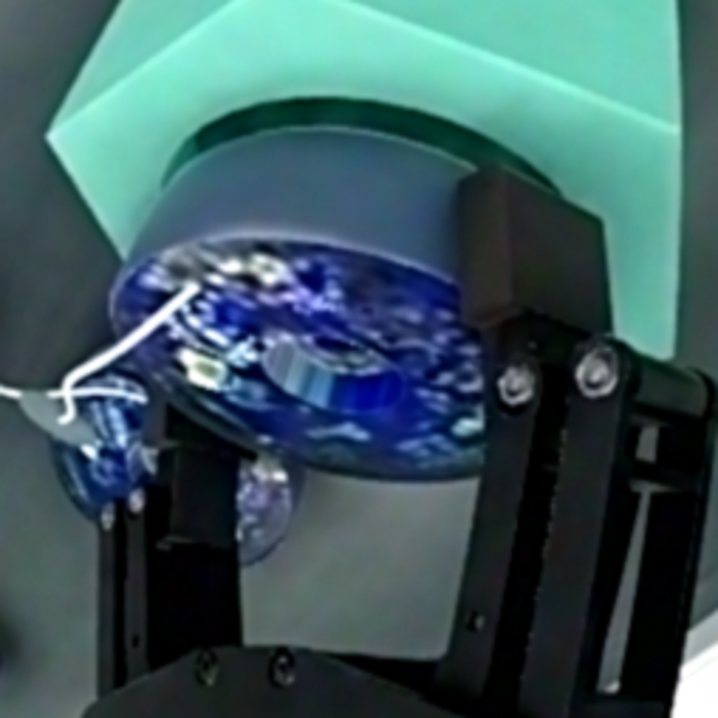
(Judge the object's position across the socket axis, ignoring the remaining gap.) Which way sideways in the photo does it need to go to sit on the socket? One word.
right
